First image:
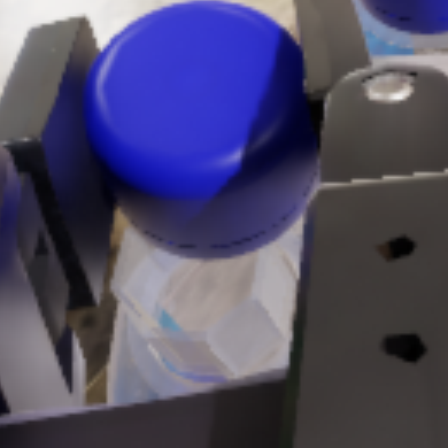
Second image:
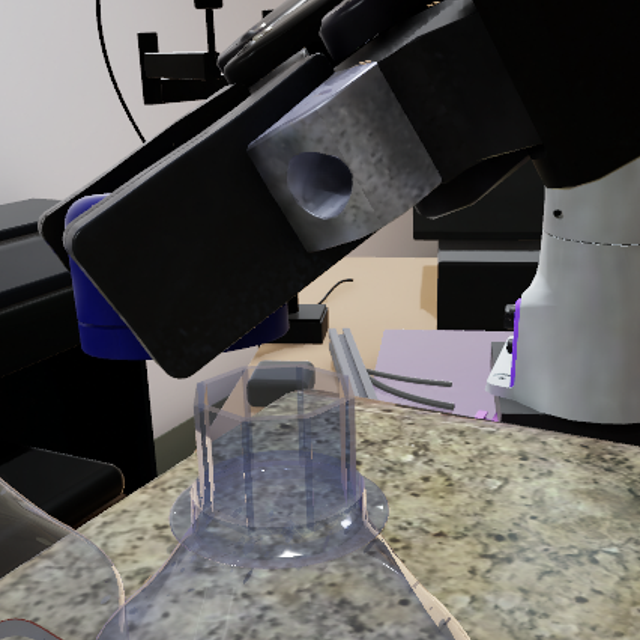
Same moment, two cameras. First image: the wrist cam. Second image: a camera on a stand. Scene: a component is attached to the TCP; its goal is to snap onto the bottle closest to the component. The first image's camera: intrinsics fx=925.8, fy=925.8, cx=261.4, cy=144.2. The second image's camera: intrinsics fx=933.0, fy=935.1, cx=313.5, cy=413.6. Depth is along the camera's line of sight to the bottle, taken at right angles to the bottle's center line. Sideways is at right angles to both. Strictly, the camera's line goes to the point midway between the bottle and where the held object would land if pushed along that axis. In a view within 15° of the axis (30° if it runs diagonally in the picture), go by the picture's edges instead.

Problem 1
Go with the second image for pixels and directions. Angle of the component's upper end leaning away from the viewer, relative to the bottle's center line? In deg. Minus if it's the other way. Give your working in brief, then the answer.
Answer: Leading end at (186, 338)
10 mm back along its center line: (179, 267)
If it were straight, that would be at (181, 268)
The difference has a component of 2.0 px away from the viewer
At about 1.61 px/mm, that's 2.0 / 1.61 = 1.2 mm
Its upper end leans asin(1.2 / 10) = 7° that way, so its leading end points toward the viewer
=> +7

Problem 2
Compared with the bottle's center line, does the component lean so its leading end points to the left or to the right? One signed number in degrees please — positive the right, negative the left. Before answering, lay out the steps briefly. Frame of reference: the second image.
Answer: Leading end at (186, 338)
10 mm back along its center line: (179, 267)
If it were straight, that would be at (181, 268)
The difference has a component of 2.4 px to the left
At about 7.26 px/mm, that's 2.4 / 7.26 = 0.3 mm
Its upper end leans asin(0.3 / 10) = 2° that way, so its leading end points to the right
=> +2

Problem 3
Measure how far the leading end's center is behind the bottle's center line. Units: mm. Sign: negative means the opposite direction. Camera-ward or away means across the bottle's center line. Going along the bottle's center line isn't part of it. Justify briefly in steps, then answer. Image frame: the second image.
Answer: The second image: leading end at (186, 338), bottle at (273, 390)
The first image: leading end at (216, 165), bottle at (189, 262)
Let g be the gap along the axis, d the offset away from the second image's camera, and s the offset to the right in the second image
s ≈ -11.8 mm
In the second image it looks 7.9 mm out along the axis: 0.94 g + 0.34 d + 0.02 s = 7.9
In the first image it looks 8.5 mm out along the axis: 0.49 g - 0.6 d - 0.63 s = 8.5
Solving: g = 7.2 mm, d = 4.1 mm
=> +4.1

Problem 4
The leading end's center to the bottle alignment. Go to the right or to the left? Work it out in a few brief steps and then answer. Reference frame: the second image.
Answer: Leading end at (186, 338), bottle at (273, 390)
Gap along the axis ≈ 7.1 mm
Pushed straight on, it lands at (190, 385)
Its miss has a component of 82.3 px to the left
Scale that way ≈ 7.0 px/mm
Offset = 82.3 / 7.0 = 11.8 mm
=> right

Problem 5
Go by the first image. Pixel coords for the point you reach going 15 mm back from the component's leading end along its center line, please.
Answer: (198, 105)

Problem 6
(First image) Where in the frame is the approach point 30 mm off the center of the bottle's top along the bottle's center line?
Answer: (111, 159)

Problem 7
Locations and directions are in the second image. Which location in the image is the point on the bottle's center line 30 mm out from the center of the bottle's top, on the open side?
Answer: (263, 173)

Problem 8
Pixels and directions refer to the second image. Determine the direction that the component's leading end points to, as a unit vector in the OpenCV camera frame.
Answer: [0.08, 0.96, 0.26]

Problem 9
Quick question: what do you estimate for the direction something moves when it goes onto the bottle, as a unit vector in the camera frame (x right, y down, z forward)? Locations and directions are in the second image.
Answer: [0.03, 0.93, 0.37]

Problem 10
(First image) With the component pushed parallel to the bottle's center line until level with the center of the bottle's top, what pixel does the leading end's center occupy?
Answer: (229, 188)
